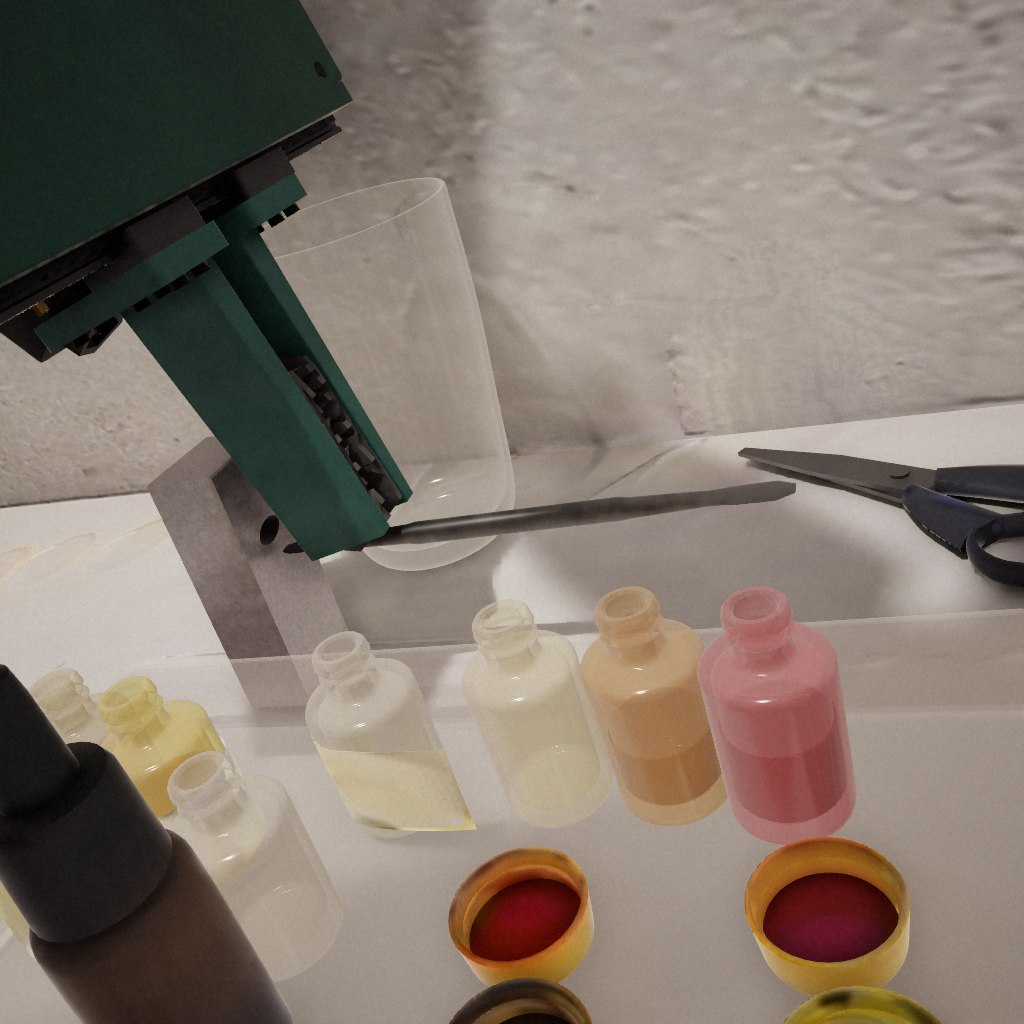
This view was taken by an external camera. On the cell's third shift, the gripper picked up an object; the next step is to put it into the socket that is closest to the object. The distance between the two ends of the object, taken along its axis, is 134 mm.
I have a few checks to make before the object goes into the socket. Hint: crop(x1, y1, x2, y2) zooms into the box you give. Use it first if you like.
crop(220, 490, 330, 600)
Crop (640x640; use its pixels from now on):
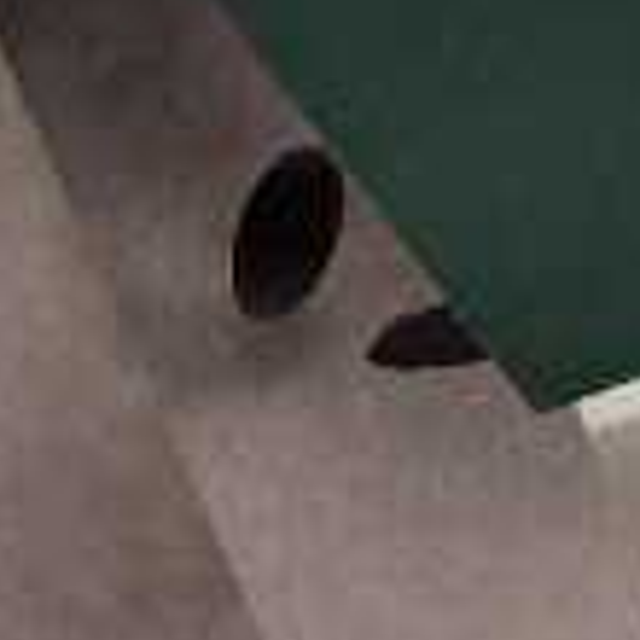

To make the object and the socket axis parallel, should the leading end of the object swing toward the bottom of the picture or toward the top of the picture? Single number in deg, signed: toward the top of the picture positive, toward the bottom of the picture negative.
1

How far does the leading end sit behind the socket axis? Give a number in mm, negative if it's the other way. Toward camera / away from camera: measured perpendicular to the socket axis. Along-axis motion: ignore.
3

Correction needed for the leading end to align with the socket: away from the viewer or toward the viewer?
Toward
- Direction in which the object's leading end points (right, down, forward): [-0.91, 0.11, 0.39]

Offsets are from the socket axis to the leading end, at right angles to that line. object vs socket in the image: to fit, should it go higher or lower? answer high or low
high

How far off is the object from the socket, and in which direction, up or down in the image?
5 mm down
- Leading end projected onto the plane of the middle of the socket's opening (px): (342, 344)
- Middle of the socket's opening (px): (287, 232)
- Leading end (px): (384, 339)
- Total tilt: 1 deg
